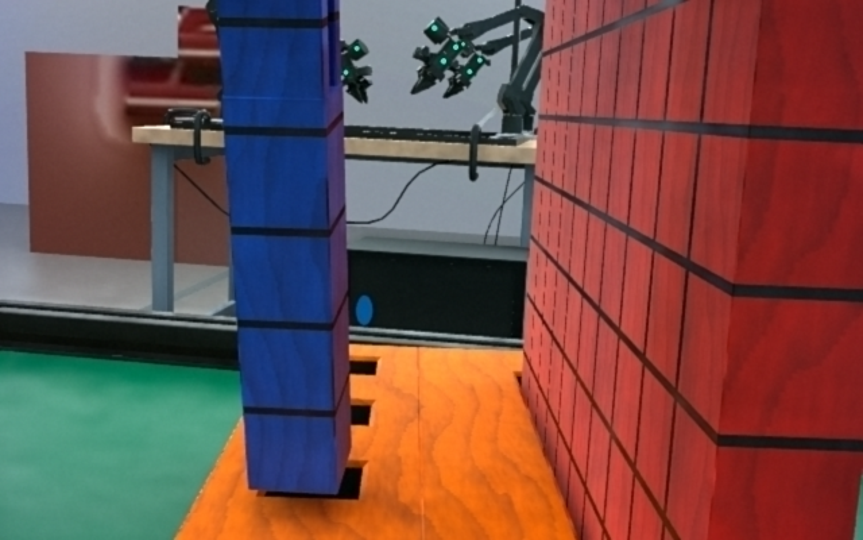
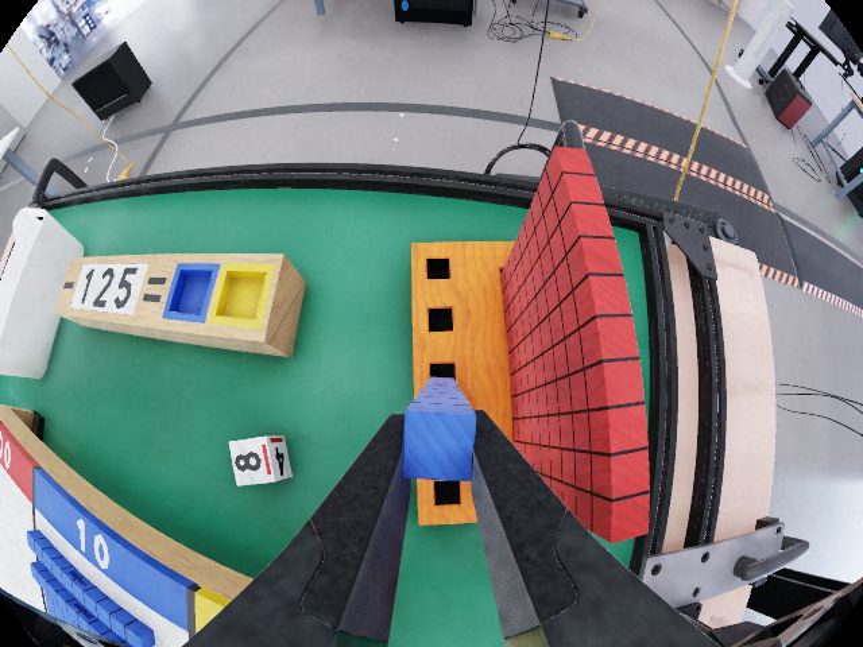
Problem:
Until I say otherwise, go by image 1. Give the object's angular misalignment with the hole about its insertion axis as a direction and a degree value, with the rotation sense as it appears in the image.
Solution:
clockwise 5 deg

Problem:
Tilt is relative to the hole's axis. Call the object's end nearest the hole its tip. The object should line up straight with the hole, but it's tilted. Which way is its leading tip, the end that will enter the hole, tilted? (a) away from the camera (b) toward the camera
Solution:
a

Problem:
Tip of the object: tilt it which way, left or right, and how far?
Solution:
3° to the left

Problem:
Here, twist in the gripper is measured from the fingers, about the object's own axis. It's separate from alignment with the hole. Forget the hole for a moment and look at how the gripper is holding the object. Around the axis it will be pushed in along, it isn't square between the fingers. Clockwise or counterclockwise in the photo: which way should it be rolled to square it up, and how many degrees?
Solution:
counterclockwise, 6 degrees

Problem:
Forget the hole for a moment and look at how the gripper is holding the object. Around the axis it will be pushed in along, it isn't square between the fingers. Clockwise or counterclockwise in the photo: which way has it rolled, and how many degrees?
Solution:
clockwise, 6 degrees

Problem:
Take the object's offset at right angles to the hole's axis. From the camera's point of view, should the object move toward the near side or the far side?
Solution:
Toward the far side.

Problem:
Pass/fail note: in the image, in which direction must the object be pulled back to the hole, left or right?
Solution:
Right
